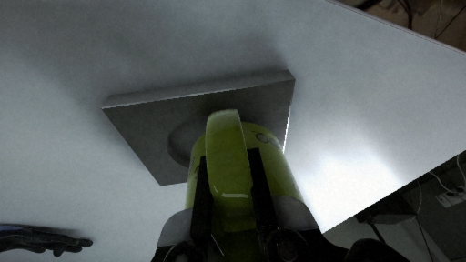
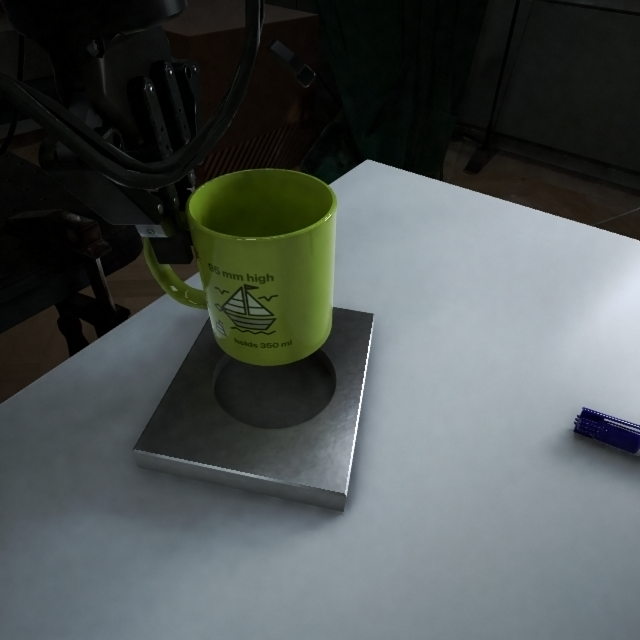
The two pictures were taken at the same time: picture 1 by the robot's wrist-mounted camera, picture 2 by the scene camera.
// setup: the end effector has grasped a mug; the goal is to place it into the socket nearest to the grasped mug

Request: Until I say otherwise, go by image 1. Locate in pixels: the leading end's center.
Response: (236, 156)

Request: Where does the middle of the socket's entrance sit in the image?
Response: (208, 147)

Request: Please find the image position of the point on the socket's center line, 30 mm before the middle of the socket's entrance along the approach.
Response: (208, 171)

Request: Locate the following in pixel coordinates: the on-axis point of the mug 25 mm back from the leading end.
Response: (239, 179)

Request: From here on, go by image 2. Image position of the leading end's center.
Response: (273, 322)

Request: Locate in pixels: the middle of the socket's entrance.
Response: (275, 376)

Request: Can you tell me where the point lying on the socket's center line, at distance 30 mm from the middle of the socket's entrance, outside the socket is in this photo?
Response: (274, 346)

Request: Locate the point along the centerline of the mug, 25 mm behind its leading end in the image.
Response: (270, 295)

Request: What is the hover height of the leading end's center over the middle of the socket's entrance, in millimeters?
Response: 24

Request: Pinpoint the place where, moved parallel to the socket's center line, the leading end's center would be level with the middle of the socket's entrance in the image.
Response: (273, 346)

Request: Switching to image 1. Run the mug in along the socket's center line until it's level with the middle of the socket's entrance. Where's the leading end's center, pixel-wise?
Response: (233, 138)

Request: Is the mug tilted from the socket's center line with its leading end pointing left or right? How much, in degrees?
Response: 1.2 degrees right

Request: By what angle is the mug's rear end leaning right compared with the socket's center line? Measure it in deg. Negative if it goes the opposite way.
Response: -1.2

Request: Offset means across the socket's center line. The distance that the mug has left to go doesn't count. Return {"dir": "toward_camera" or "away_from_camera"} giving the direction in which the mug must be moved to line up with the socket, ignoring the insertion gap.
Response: {"dir": "away_from_camera"}

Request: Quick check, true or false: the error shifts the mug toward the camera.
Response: True

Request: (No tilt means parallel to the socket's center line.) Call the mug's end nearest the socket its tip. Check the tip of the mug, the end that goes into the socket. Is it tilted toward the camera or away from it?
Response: Away from it

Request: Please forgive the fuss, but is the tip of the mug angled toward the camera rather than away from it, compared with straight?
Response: No

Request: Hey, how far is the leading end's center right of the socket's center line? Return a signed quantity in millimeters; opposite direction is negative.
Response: 27

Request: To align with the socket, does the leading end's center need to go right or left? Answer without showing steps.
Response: left
